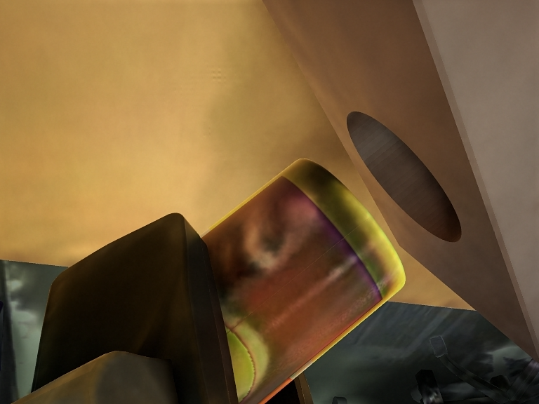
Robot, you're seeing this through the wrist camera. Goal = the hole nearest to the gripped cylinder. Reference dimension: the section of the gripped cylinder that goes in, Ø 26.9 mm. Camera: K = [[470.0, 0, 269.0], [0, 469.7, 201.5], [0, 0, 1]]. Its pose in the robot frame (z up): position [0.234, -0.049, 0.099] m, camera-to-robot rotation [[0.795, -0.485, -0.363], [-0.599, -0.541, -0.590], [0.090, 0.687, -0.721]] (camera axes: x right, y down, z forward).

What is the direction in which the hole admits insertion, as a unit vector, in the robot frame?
[0.91, -0.15, -0.38]

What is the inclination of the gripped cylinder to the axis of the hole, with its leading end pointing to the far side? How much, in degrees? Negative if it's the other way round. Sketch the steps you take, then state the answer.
If it were straight, the gripped cylinder would be seen about 82° from end-on
It's seen about 77° from end-on
Its back end leans 82 - 77 = 5° to the near side, so its leading end points to the far side
Answer: 5

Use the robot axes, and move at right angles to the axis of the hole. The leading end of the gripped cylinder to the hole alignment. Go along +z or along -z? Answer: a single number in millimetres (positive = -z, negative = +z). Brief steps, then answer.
Move toward the bottom of the picture ≈ -0.4 mm, along [0.17, -0.71, 0.68]
Move to the far side ≈ 3.4 mm, along [-0.37, -0.69, -0.62]
z: -0.4 × 0.68 + 3.4 × -0.62 = -2.4 mm
Answer: 2.4

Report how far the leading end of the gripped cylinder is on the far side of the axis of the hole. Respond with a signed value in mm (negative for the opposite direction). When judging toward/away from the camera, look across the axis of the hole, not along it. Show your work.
Leading end at (350, 220), hole at (399, 178)
Gap along the axis ≈ 11.8 mm
Pushed straight in, it lands at (405, 176)
Its miss has a component of 5.7 px to the near side
Scale that way ≈ 1.67 px/mm
Offset = 5.7 / 1.67 = 3.4 mm
Answer: -3.4

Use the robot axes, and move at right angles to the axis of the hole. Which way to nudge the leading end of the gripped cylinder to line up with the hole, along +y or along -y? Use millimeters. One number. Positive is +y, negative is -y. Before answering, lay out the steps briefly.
Move toward the bottom of the picture ≈ -0.4 mm, along [0.17, -0.71, 0.68]
Move to the far side ≈ 3.4 mm, along [-0.37, -0.69, -0.62]
y: -0.4 × -0.71 + 3.4 × -0.69 = -2.1 mm
Answer: -2.1

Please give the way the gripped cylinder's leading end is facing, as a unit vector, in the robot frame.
[0.88, -0.20, -0.43]

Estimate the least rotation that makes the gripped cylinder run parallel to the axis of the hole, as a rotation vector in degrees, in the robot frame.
[1, -3, 3]
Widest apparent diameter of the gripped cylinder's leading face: 165 px
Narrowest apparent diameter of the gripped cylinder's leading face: 37 px
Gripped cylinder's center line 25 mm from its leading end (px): (231, 316)
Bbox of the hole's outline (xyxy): [346, 111, 461, 241]
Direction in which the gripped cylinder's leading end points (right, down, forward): [0.78, -0.61, 0.11]
